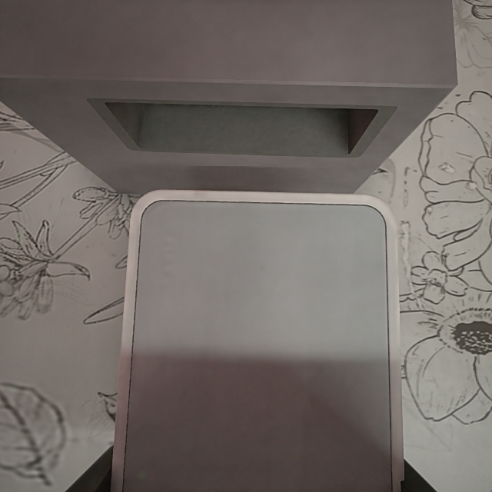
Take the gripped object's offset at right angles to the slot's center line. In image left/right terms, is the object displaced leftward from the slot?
No

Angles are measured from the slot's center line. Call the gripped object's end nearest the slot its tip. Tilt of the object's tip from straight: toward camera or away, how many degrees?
Toward, 2°
